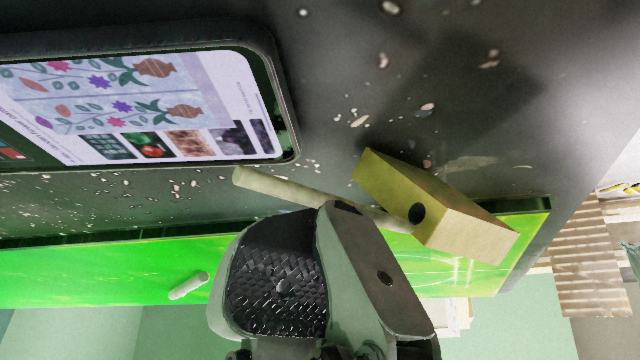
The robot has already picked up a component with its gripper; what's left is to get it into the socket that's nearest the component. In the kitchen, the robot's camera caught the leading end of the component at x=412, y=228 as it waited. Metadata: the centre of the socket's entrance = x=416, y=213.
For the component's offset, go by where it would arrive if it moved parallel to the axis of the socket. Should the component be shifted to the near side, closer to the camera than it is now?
No
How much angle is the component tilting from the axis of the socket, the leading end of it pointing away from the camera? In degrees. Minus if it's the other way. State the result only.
0
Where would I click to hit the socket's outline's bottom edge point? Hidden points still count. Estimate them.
x=413, y=223
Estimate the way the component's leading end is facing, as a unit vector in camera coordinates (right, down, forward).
[0.81, 0.28, 0.52]
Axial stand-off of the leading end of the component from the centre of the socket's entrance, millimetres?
1.6 mm
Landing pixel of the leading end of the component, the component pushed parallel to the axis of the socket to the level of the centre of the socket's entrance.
x=415, y=229
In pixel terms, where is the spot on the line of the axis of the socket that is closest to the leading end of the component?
x=413, y=212
